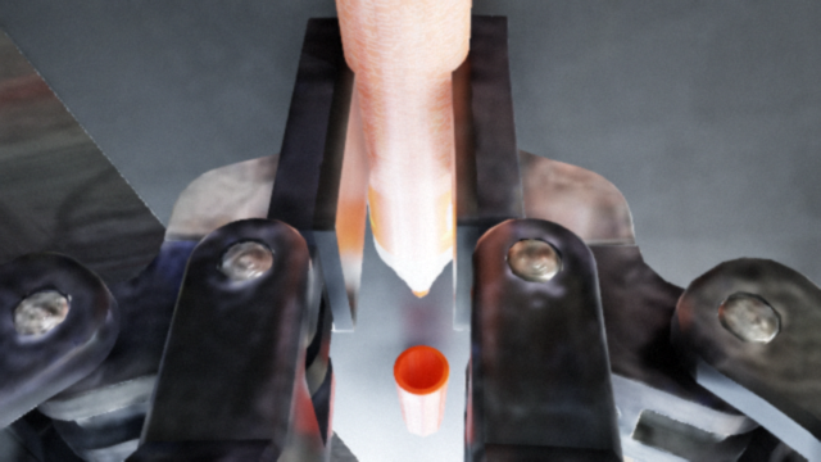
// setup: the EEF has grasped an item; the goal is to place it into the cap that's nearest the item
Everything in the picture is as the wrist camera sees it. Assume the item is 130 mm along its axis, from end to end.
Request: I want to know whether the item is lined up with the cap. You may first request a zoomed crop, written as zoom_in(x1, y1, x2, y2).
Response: zoom_in(260, 100, 610, 450)
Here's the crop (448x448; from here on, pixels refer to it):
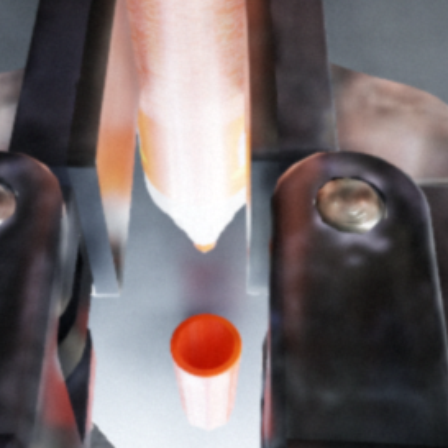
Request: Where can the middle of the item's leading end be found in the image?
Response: [205, 248]
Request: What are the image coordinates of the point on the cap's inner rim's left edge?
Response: [177, 344]
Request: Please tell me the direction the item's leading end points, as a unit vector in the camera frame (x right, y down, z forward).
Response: [0.04, 0.50, 0.87]
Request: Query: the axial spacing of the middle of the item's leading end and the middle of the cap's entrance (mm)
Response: 39 mm
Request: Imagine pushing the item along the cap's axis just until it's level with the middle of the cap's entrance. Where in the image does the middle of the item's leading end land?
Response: [208, 364]
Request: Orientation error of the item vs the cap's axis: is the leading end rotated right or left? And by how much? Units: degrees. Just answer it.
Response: Right, 1°
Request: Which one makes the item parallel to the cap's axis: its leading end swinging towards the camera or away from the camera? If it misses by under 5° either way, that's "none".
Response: Towards
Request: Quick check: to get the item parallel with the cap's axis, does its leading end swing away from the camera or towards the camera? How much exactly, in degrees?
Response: Towards, 10°
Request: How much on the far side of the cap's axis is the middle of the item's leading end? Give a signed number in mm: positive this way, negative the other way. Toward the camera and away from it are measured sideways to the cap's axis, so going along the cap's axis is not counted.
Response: -5
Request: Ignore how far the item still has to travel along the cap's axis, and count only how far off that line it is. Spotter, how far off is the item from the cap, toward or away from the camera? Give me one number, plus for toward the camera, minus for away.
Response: +5 mm
